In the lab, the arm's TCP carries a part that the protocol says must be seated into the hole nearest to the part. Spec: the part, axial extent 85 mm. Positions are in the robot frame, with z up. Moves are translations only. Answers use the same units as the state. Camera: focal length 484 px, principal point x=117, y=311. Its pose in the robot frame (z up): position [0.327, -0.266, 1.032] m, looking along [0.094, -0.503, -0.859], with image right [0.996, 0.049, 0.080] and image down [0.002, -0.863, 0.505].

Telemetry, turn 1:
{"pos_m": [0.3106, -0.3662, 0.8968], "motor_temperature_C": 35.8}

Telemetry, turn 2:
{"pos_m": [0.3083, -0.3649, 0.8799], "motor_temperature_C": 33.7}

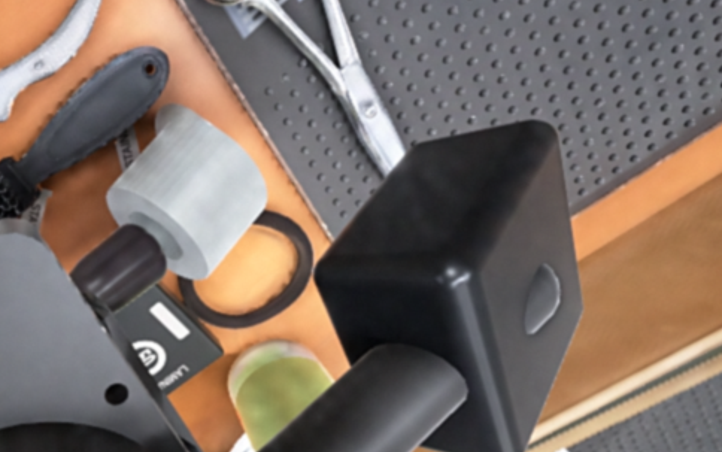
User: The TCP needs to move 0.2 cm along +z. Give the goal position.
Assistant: [0.3083, -0.3649, 0.8819]
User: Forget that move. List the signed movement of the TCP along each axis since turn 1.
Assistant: [-0.0023, 0.0013, -0.0169]
